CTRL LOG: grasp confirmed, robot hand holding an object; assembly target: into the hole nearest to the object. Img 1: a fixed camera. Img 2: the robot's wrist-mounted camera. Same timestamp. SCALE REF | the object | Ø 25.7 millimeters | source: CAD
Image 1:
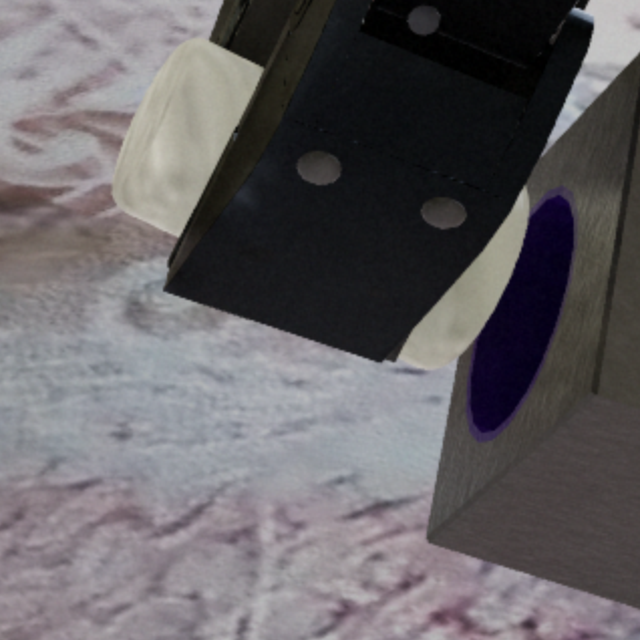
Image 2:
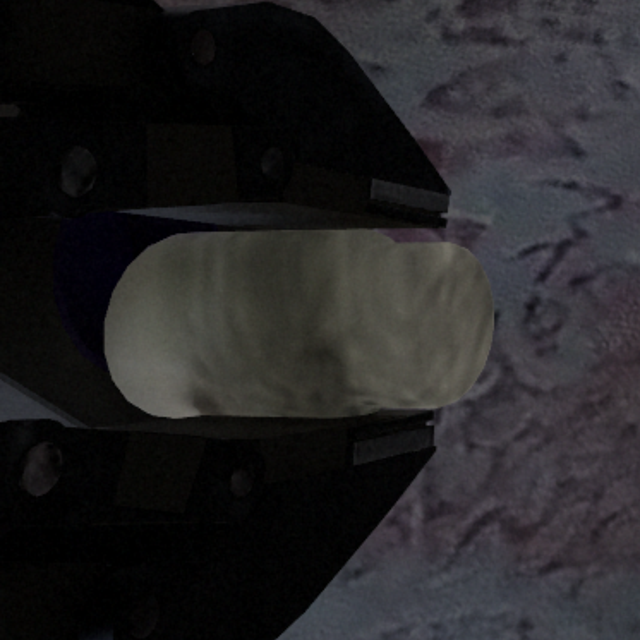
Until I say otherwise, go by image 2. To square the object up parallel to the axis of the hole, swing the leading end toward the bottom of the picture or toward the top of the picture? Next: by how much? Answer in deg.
Down, 1°

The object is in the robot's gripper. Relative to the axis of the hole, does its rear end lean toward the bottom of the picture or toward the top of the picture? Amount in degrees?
Down, 1°

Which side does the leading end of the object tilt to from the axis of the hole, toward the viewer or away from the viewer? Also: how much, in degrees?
Away, 7°

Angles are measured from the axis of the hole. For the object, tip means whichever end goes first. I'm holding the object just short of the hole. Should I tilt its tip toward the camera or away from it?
Toward the camera.

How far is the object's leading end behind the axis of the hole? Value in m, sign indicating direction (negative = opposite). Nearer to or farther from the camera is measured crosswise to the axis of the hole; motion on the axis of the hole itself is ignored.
0.0019

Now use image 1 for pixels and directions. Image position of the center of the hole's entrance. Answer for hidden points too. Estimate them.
(520,313)

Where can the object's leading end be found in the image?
(479,275)

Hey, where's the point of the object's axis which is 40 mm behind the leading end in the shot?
(180,132)

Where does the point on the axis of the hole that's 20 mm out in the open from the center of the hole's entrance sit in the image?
(362,260)

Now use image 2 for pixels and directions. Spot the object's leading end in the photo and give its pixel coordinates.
(177,323)

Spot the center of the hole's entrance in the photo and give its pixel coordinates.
(144,262)

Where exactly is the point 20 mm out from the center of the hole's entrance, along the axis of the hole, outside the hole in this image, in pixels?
(278,257)

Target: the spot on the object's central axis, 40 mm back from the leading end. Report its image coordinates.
(428,324)

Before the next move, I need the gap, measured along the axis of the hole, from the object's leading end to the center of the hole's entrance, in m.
0.0039 m

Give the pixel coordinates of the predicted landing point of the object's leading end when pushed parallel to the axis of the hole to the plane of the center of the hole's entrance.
(151,324)

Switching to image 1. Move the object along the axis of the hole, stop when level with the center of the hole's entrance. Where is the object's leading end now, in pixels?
(508,285)

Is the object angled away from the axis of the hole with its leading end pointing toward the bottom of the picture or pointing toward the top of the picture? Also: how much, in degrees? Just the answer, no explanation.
Down, 6°

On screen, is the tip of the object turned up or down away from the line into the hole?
down
